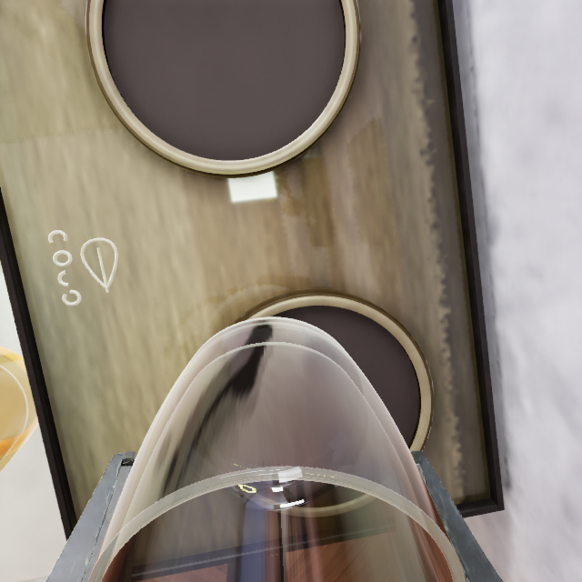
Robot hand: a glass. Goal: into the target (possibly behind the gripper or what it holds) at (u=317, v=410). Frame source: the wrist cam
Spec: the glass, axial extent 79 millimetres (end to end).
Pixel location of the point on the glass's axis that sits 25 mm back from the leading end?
(272, 443)
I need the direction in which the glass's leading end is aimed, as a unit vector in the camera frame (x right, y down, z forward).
[-0.06, -0.32, 0.95]
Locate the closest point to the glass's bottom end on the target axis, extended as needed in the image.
(322, 427)
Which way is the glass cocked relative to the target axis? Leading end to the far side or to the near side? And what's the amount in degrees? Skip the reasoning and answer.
10° to the near side
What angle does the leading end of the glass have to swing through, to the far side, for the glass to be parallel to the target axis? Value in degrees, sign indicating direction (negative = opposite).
10
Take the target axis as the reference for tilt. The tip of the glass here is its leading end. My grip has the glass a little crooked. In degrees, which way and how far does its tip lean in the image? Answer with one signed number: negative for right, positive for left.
-2°
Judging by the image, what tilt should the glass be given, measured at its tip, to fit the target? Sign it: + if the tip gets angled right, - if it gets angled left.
-2°
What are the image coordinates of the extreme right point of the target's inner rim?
(422, 390)
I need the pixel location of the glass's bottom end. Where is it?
(271, 397)
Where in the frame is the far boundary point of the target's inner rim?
(334, 508)
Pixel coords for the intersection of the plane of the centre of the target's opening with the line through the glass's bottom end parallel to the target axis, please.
(270, 383)
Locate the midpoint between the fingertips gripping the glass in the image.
(272, 465)
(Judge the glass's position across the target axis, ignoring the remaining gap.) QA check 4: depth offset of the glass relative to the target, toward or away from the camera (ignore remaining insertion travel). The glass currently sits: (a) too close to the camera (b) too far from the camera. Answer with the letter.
a
